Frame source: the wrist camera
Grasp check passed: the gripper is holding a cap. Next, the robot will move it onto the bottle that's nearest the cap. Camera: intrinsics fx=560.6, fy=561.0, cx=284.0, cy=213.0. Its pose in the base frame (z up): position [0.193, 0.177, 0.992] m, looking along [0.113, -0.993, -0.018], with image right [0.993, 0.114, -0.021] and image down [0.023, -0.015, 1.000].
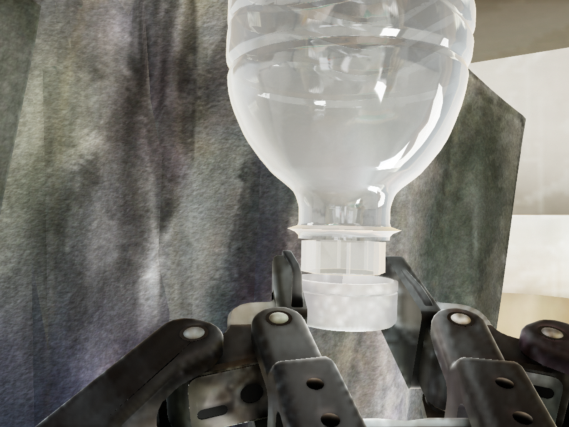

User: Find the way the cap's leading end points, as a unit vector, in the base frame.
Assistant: [0.01, 0.01, -1.00]

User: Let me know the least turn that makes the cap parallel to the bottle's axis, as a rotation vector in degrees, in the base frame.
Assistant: [-1, 0, 0]

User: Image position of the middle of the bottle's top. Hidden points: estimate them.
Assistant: (343, 271)

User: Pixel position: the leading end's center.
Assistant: (345, 278)

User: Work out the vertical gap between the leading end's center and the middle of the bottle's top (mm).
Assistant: 2 mm

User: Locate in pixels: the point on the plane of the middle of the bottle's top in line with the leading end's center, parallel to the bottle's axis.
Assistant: (345, 271)
